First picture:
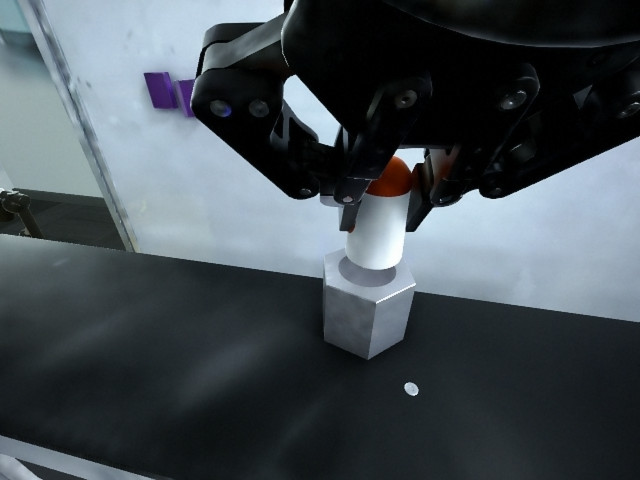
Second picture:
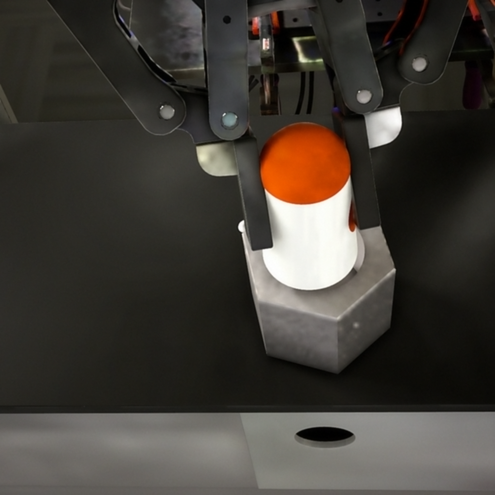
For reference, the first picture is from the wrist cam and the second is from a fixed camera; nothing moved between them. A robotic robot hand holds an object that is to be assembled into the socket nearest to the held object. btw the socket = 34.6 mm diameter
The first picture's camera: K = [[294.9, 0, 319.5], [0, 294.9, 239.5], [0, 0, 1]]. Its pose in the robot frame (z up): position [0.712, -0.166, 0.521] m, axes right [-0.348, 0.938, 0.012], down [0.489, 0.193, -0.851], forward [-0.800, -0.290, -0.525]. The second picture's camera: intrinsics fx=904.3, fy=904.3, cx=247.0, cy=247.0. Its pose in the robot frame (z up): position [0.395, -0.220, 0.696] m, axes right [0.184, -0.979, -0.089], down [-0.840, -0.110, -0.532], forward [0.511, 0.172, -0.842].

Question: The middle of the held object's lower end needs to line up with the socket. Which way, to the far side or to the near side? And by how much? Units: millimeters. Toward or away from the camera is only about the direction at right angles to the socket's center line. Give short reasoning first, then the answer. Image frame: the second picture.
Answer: The second picture: bottom at (310, 251), socket at (317, 250)
The first picture: bottom at (372, 251), socket at (367, 268)
Let g be the gap along the axis, d the offset away from the second picture's camera, and s the offset to the right in the second picture
s ≈ -2.6 mm
In the second picture it looks -0.5 mm out along the axis: 0.53 g + 0.85 d + 0.01 s = -0.5
In the first picture it looks 10.2 mm out along the axis: 0.8 g - 0.59 d - 0.02 s = 10.2
Solving: g = 8.4 mm, d = -5.8 mm
Final answer: Far side, 5.8 mm

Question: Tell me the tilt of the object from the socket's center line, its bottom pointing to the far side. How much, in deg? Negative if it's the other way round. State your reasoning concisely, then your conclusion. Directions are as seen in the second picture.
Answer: Bottom at (310, 251)
50 mm back along its center line: (303, 157)
If it were straight, that would be at (305, 166)
The difference has a component of 9.4 px to the far side
At about 2.56 px/mm, that's 9.4 / 2.56 = 3.7 mm
Its upper end leans asin(3.7 / 50) = 4° that way, so its bottom points to the near side
Final answer: -4

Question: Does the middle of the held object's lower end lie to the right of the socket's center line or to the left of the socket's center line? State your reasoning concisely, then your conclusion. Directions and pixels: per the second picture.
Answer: Bottom at (310, 251), socket at (317, 250)
Gap along the axis ≈ 8.3 mm
Pushed straight in, it lands at (310, 264)
Its miss has a component of 7.0 px left
Scale that way ≈ 2.74 px/mm
Offset = 7.0 / 2.74 = 2.6 mm
Final answer: Left

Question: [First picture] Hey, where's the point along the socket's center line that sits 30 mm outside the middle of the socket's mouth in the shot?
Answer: (372, 224)

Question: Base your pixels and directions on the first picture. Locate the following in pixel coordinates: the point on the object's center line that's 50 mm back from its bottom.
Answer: (384, 173)

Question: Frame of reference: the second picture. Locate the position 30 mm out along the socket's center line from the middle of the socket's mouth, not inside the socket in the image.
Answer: (315, 203)

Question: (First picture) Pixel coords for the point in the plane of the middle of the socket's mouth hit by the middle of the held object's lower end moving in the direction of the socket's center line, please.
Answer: (371, 263)
